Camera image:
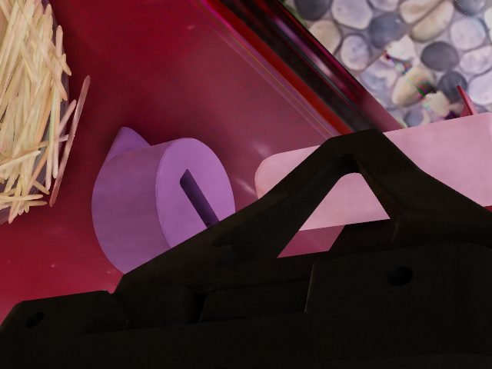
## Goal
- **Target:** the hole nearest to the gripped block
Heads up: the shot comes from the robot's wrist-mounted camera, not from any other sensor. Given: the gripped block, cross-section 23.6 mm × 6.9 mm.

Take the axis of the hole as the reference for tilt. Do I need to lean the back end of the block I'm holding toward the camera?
Yes.
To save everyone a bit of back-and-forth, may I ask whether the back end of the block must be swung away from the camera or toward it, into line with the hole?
Toward
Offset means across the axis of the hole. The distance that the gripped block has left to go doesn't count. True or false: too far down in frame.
True
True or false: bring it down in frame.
False
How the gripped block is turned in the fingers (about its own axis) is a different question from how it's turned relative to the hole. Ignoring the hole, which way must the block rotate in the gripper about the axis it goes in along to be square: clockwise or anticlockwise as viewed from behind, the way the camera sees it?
anticlockwise
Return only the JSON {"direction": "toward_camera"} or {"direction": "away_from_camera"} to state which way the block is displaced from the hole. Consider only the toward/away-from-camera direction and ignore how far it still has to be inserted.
{"direction": "toward_camera"}
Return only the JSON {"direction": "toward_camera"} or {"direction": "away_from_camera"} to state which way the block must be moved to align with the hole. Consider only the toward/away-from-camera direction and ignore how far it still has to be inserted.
{"direction": "away_from_camera"}
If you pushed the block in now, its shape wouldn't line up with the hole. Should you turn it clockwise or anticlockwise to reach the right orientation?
Turn it anticlockwise.
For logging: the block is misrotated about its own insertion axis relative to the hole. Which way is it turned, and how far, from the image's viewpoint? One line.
clockwise 7 degrees
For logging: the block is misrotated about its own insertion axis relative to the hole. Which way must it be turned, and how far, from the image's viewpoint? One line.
counterclockwise 7 degrees
